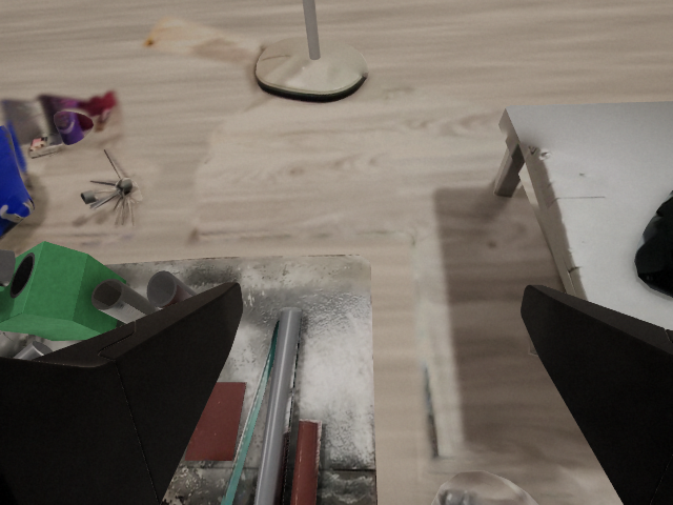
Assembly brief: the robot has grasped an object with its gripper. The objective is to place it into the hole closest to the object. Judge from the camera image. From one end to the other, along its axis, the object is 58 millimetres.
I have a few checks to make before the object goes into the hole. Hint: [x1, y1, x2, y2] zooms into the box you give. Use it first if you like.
[0, 210, 110, 320]
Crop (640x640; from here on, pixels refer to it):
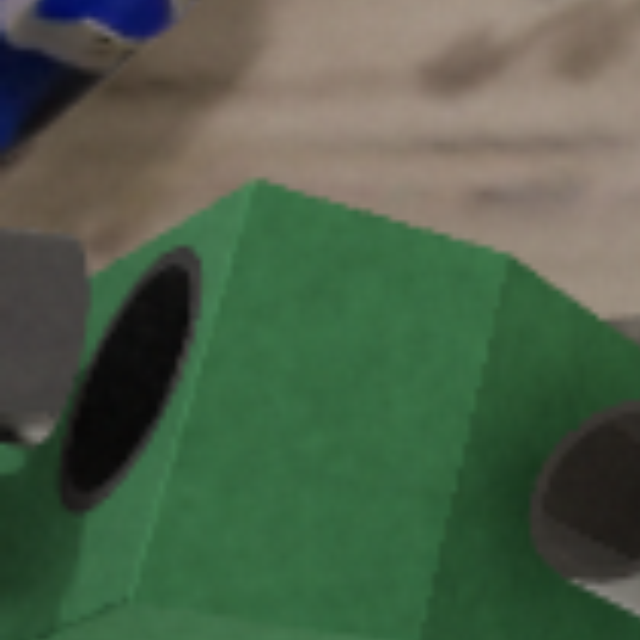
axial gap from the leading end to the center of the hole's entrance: 1.14 cm
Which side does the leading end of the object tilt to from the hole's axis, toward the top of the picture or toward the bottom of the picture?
up
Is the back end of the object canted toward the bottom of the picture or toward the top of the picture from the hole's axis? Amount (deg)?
11° down
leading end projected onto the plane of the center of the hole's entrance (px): (137, 359)
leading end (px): (52, 340)
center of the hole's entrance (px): (129, 377)
